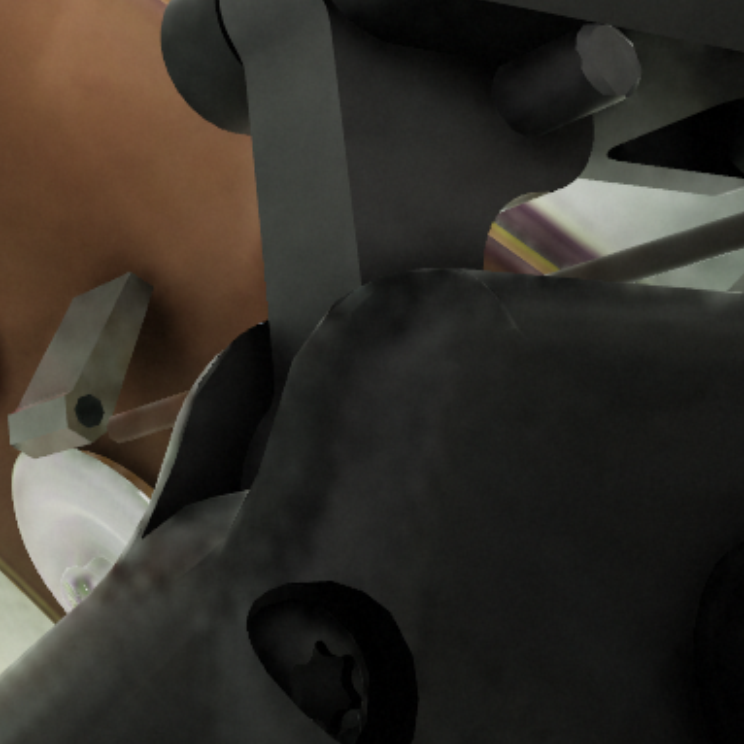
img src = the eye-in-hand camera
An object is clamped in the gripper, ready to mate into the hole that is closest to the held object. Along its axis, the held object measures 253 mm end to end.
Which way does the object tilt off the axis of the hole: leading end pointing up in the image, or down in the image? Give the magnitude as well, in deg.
down, 1°

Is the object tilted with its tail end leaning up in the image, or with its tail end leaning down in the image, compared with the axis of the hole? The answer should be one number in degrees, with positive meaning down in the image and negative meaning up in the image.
-1

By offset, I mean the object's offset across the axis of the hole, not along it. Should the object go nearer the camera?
No

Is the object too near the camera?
Yes
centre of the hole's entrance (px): x=89, y=411
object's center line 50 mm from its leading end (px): x=241, y=390
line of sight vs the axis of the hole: 30°
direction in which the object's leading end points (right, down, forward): [-0.48, 0.34, 0.81]
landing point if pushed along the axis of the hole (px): x=78, y=440
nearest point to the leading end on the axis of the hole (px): x=125, y=399
